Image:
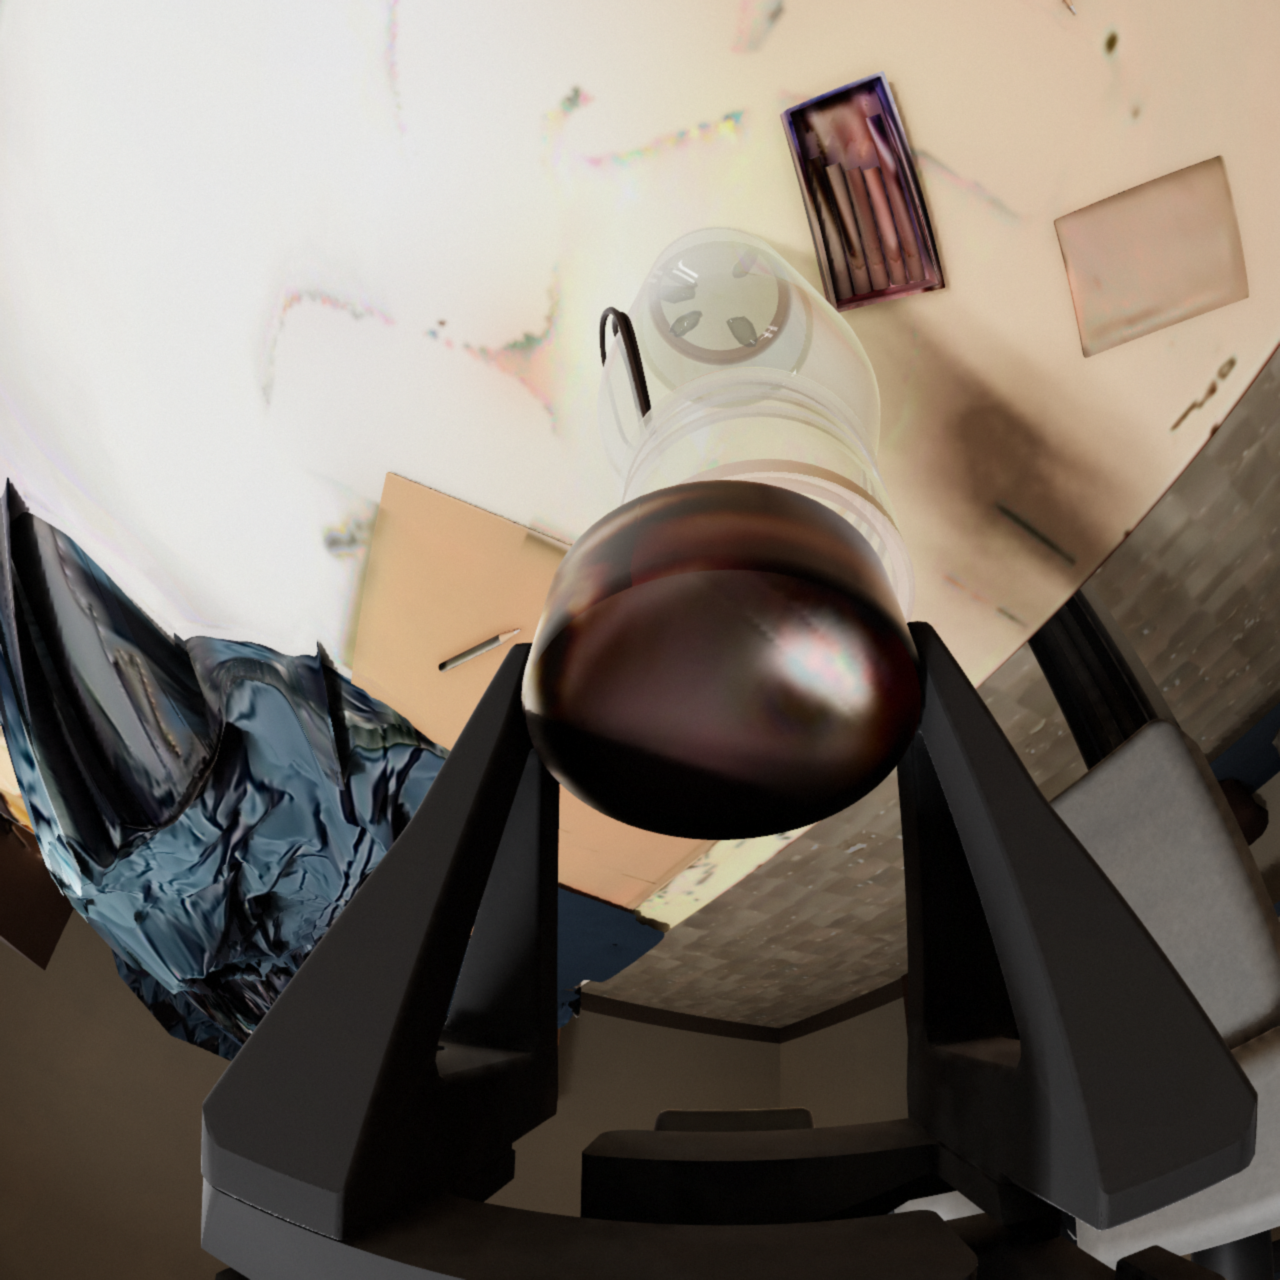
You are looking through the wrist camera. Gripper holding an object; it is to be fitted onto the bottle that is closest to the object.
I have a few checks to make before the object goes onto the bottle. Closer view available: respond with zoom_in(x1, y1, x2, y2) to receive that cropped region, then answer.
zoom_in(460, 290, 1120, 950)
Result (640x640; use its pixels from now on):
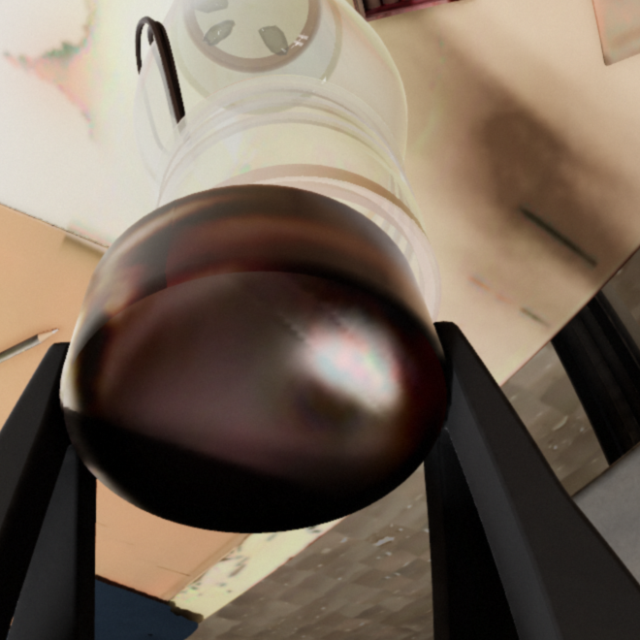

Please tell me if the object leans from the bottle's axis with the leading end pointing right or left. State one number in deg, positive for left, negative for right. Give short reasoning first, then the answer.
Leading end at (252, 335)
20 mm back along its center line: (255, 432)
If it were straight, that would be at (254, 432)
The difference has a component of 1.7 px right
At about 7.43 px/mm, that's 1.7 / 7.43 = 0.2 mm
Its tail end leans asin(0.2 / 20) = 1° that way, so its leading end points left
Answer: 1

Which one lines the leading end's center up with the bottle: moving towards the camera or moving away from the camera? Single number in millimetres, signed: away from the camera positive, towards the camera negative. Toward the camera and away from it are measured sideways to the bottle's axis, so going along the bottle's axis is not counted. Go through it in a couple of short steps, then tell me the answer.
Leading end at (252, 335), bottle at (296, 314)
Gap along the axis ≈ 0.4 mm
Pushed straight on, it lands at (252, 334)
Its miss has a component of 16.9 px away from the camera
Scale that way ≈ 4.95 px/mm
Offset = 16.9 / 4.95 = 3.4 mm
Answer: -3.4

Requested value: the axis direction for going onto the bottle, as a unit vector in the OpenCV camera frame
[0.08, -0.65, 0.75]

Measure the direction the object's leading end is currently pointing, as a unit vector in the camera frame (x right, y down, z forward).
[0.07, -0.65, 0.75]
